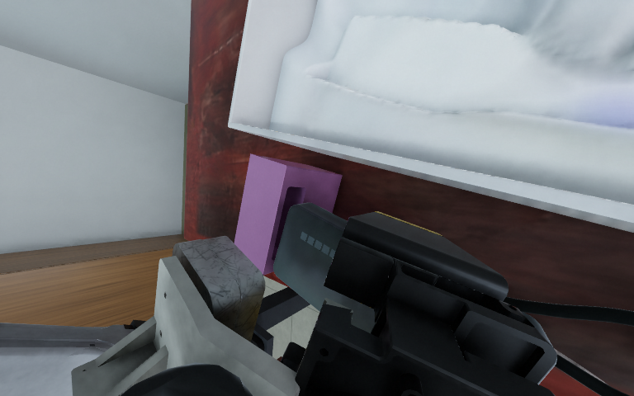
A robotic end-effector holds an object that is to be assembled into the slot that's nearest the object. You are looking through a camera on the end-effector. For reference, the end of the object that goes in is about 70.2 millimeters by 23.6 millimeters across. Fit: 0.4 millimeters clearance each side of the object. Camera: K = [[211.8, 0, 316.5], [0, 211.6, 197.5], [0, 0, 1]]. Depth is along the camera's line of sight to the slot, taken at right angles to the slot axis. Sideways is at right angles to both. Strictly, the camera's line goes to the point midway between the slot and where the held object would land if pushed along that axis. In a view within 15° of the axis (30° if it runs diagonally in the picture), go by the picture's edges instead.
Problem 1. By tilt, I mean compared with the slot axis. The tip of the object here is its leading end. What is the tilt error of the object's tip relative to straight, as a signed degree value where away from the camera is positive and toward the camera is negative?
-9°

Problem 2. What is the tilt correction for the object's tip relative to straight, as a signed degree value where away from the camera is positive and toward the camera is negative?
+9°

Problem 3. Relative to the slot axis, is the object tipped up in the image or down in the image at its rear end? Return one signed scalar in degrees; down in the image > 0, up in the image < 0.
1

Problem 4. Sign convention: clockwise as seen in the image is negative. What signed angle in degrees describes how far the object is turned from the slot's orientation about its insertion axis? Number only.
3

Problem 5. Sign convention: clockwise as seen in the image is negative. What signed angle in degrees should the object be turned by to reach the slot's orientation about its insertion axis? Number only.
-3

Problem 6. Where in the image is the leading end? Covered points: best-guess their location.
(288, 235)

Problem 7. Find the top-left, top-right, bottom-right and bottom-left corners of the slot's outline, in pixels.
(287, 186), (306, 187), (290, 255), (270, 261)

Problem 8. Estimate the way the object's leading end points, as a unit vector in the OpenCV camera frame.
[-0.79, -0.39, 0.48]

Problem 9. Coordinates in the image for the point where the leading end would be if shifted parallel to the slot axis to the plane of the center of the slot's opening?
(283, 232)
